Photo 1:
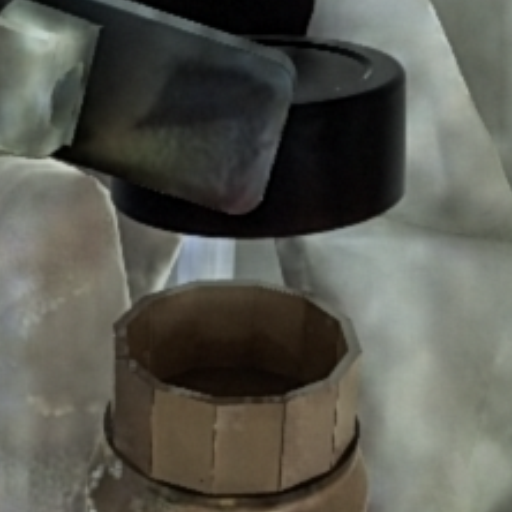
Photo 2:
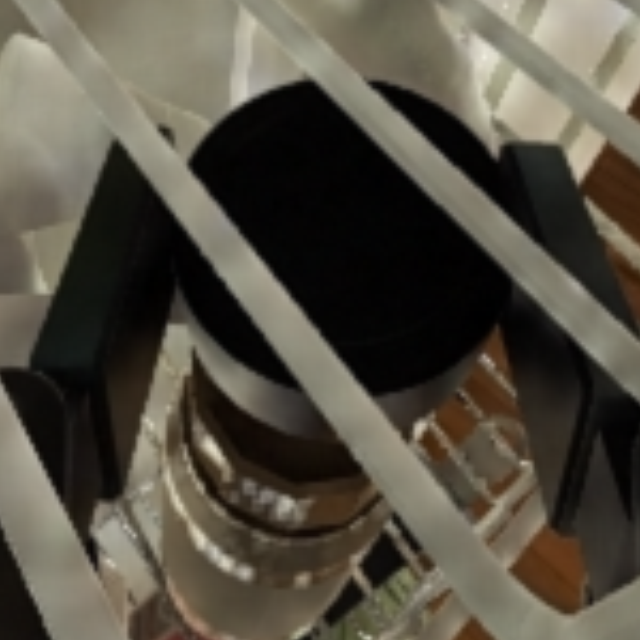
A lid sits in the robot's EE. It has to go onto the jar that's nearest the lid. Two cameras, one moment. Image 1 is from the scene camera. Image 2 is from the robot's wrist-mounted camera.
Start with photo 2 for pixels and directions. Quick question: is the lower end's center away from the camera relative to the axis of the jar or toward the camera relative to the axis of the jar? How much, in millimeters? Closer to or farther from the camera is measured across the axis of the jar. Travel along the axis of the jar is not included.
Away, 2.0 mm

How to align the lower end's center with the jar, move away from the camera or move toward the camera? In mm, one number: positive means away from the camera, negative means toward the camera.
-2.0

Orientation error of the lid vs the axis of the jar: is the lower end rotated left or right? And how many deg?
Right, 5°

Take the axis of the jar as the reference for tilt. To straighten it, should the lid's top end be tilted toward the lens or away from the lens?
Away from the lens, 7 degrees.

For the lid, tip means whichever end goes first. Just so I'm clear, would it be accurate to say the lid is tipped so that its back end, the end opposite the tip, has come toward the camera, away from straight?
Yes
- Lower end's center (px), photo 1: [259, 188]
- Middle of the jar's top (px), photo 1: [237, 336]
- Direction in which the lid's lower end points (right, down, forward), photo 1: [0.00, 0.96, 0.29]
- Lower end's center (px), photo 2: [335, 272]
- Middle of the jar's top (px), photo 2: [307, 365]
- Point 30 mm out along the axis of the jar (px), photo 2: [333, 271]
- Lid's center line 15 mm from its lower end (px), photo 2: [339, 222]
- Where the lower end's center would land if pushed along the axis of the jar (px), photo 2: [312, 354]
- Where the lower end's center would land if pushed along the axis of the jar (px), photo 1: [248, 340]

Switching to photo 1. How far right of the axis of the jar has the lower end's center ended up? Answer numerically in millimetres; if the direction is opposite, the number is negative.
+1.8

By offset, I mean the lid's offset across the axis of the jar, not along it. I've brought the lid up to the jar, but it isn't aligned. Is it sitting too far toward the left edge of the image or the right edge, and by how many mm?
The right edge, 1.8 mm
